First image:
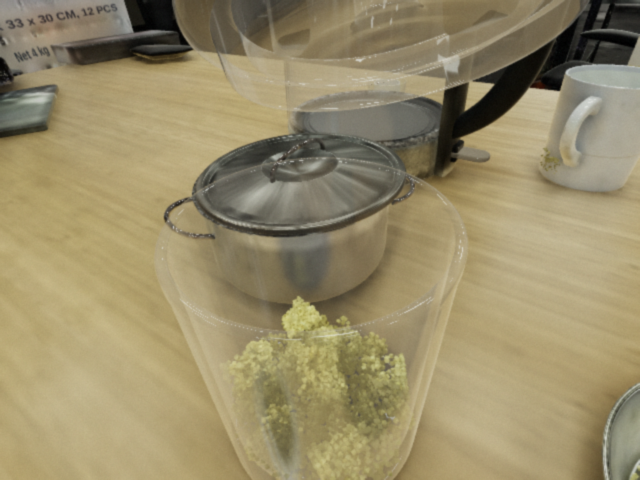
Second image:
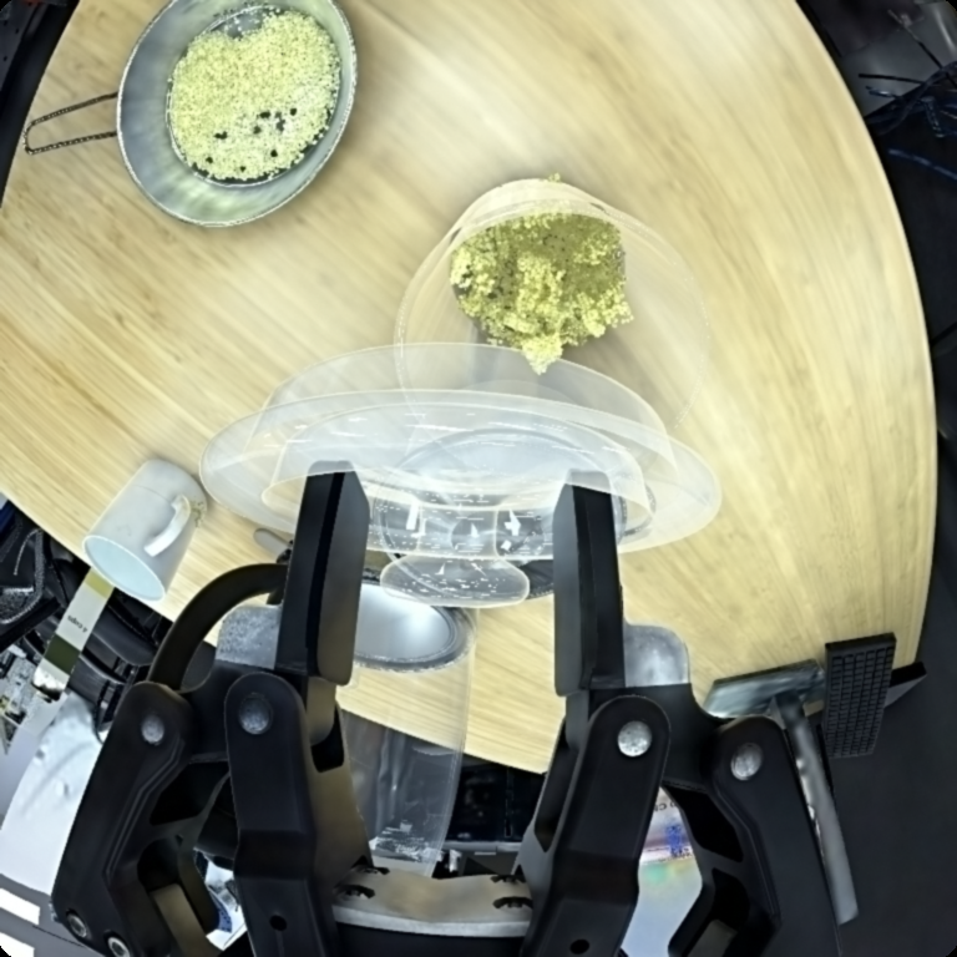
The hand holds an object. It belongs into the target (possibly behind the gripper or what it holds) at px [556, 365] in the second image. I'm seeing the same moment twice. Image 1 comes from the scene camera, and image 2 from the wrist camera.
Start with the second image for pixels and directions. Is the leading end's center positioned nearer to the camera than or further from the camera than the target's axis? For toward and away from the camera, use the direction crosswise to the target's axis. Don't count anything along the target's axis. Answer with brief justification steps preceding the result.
The second image: leading end at (462,447), target at (556,365)
The first image: leading end at (393,67), target at (310,219)
Let g be the gap along the axis, d the offset away from the second image's camera, and s the offset to the right in the second image
s ≈ -21.1 mm
In the second image it looks 12.1 mm out along the axis: 0.47 g + 0.87 d + 0.16 s = 12.1
In the first image it looks 33.5 mm out along the axis: 0.83 g + 0.54 d - 0.12 s = 33.5
Solving: g = 39.7 mm, d = -3.7 mm
Answer: Nearer
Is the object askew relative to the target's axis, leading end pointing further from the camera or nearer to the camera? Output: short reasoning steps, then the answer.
If it were straight, the object would be seen about 38° from end-on
It's seen about 70° from end-on
Its rear end leans 70 - 38 = 32° further from the camera, so its leading end points nearer to the camera
Answer: Nearer
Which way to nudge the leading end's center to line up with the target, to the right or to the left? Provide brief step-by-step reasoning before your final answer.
Leading end at (462,447), target at (556,365)
Gap along the axis ≈ 39.2 mm
Pushed straight in, it lands at (475,355)
Its miss has a component of 81.1 px to the left
Scale that way ≈ 3.84 px/mm
Offset = 81.1 / 3.84 = 21.1 mm
Answer: Right
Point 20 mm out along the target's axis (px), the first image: (305,154)
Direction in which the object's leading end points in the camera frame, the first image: [0.15, 0.98, 0.10]
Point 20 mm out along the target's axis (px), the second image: (564,406)
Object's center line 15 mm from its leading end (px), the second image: (458,525)
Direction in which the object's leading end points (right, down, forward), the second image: [0.05, -0.96, 0.29]
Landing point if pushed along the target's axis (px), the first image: (383,211)
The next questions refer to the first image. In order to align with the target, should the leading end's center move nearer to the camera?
Yes
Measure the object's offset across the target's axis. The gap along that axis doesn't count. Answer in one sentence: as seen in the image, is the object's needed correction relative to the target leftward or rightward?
Its needed correction is leftward.
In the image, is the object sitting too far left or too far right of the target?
Right
